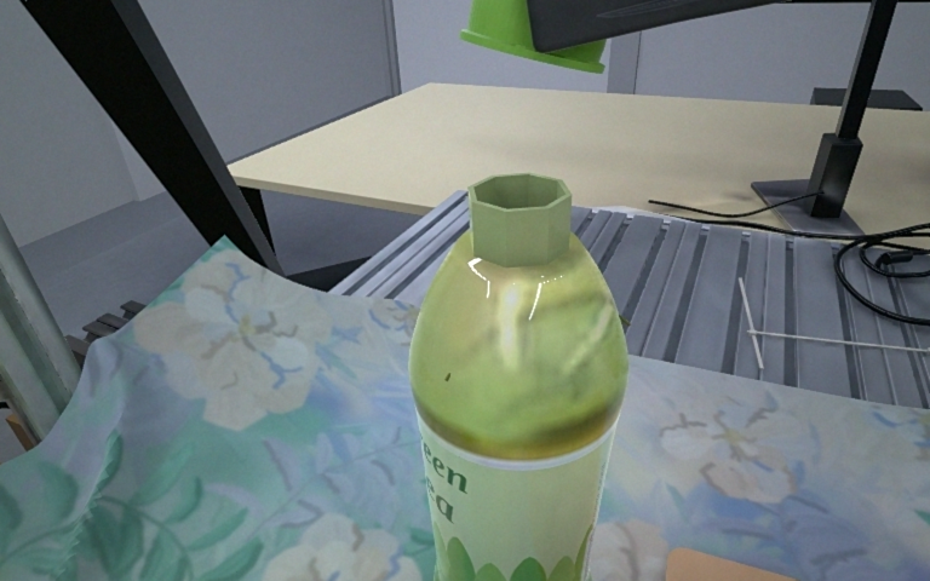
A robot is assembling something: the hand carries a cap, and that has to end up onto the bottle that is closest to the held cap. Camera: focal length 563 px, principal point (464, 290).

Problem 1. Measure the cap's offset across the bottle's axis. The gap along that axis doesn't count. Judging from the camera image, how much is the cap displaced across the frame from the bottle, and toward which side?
2.5 mm toward the right
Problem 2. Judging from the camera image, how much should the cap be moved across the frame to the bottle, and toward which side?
2.5 mm toward the left
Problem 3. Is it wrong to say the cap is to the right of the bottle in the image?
No
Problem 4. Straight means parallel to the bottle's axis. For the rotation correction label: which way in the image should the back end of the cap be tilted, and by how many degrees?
Left, 14.4°
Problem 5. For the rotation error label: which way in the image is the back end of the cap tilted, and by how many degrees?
Right, 14.4°
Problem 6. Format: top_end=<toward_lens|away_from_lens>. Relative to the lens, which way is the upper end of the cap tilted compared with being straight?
top_end=away_from_lens
